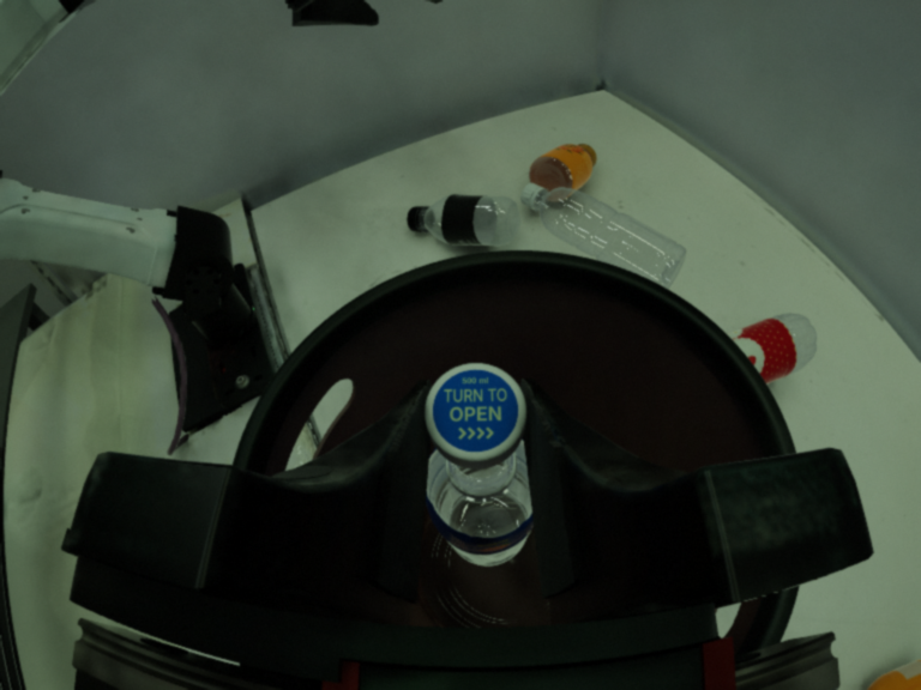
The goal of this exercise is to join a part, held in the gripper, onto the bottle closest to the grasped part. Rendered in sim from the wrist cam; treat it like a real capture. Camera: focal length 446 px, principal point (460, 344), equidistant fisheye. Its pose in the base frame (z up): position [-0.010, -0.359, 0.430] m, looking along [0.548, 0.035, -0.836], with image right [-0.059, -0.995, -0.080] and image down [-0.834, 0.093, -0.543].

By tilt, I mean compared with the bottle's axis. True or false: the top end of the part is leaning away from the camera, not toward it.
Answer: False

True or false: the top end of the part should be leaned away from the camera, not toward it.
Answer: True

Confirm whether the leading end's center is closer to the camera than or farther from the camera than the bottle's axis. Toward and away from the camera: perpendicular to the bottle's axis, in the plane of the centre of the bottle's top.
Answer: closer

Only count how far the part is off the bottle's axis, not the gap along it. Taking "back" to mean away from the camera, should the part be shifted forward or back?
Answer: back

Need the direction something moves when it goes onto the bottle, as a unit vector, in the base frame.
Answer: [0.00, 0.00, -1.00]

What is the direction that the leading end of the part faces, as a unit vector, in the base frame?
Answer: [0.17, 0.01, -0.98]

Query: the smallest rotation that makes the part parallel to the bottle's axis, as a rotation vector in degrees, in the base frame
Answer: [0, 10, 0]

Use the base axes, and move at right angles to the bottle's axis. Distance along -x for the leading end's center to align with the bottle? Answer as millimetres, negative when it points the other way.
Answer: -2

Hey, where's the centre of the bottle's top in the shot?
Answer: (479, 451)

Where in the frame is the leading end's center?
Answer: (476, 421)

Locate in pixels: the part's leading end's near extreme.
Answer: (482, 469)

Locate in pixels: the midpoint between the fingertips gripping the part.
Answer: (475, 376)

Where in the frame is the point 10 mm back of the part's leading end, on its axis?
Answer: (475, 414)

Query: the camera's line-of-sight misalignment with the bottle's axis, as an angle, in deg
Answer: 19°

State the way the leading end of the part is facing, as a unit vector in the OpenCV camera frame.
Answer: [0.06, 0.39, 0.92]

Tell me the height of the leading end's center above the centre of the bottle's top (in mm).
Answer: 36 mm

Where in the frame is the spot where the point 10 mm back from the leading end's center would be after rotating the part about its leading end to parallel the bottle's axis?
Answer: (475, 408)

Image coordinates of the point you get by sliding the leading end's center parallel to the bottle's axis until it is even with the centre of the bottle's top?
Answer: (480, 456)
